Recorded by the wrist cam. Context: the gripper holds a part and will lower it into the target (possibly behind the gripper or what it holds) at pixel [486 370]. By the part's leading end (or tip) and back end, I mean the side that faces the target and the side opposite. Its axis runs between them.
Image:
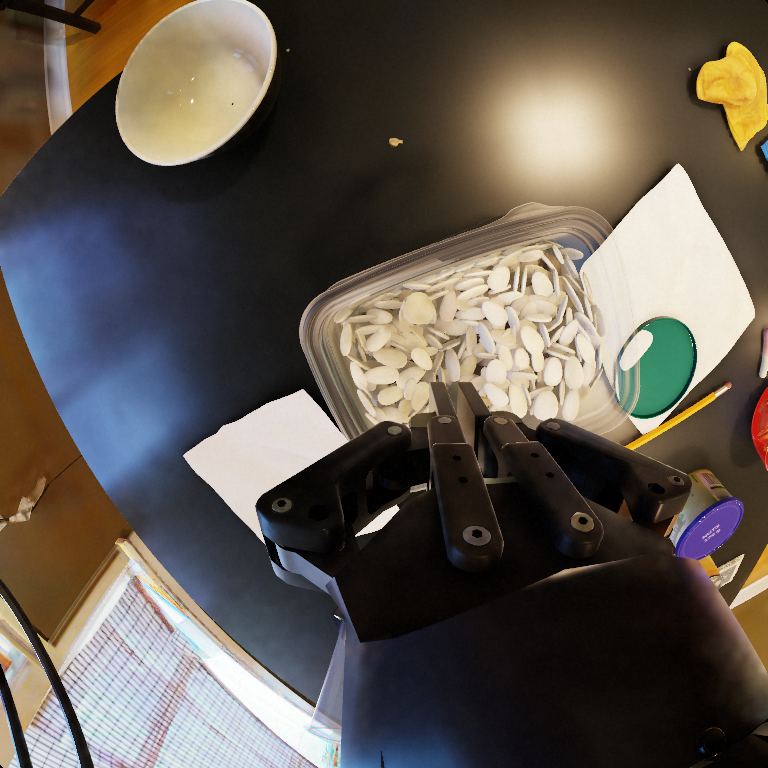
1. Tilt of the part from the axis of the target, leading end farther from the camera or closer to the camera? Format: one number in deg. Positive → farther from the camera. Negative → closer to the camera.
1
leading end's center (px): (453, 400)
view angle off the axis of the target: 25°
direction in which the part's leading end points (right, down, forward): [-0.09, -0.35, 0.93]
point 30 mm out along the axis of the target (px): (496, 394)
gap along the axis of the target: 31.9 mm
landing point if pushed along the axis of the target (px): (448, 373)
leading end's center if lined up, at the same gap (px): (496, 396)
